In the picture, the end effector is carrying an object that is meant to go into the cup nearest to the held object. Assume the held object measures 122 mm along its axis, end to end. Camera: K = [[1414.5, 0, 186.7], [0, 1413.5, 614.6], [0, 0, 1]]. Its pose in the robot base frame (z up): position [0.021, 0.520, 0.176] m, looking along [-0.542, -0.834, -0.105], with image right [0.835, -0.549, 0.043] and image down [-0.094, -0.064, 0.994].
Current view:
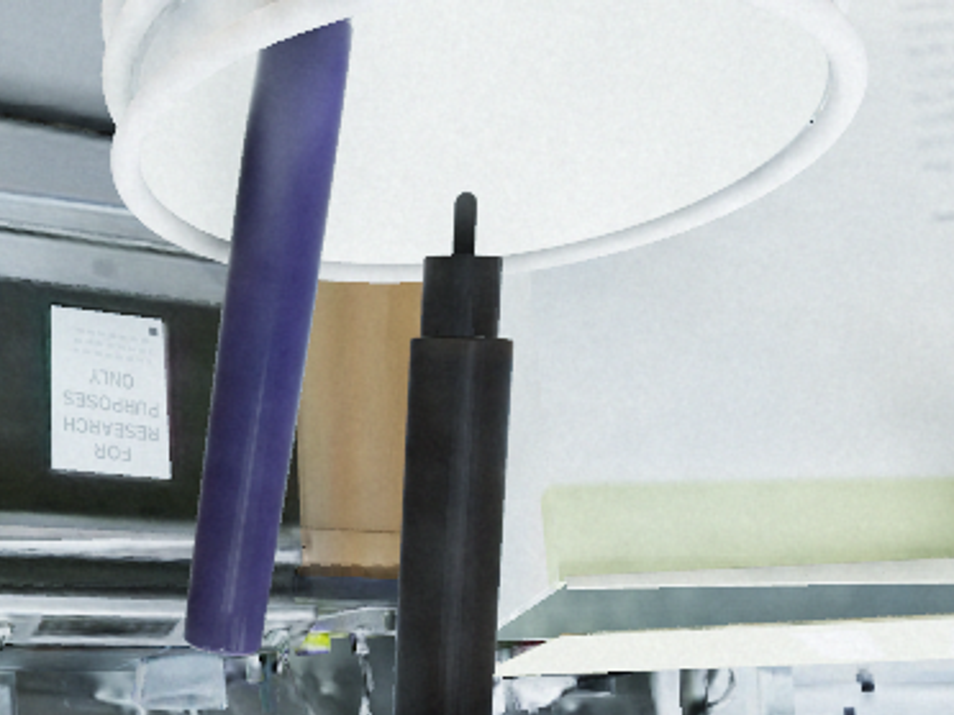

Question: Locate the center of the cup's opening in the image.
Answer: (473, 163)
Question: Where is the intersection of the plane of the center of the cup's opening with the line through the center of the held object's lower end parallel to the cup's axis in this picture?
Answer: (463, 150)
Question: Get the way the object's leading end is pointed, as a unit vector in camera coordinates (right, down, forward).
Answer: [0.02, -0.99, -0.17]
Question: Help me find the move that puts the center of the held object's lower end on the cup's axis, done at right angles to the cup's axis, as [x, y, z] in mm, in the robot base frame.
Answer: [-0.4, -3.8, 0.0]
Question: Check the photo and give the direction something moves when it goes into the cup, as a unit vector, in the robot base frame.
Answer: [0.00, 0.00, -1.00]
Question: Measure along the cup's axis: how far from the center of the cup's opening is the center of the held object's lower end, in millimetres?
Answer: 4.6 mm
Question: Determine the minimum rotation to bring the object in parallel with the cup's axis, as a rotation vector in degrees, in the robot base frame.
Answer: [-11, 12, 0]
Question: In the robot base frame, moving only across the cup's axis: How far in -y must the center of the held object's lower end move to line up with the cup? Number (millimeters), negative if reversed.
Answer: 3.8
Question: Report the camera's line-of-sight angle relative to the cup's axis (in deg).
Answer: 67°
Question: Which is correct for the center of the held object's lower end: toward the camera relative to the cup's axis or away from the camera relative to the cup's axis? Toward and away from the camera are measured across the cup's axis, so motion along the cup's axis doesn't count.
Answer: toward
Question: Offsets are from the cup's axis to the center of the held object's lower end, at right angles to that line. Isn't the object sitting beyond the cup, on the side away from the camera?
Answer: No
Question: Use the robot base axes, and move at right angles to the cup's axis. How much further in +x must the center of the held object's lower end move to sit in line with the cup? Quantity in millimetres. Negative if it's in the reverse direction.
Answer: -0.4
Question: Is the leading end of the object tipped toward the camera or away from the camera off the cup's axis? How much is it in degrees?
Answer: toward, 14°
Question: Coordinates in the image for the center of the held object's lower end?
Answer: (466, 191)
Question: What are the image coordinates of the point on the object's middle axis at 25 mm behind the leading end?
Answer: (454, 426)
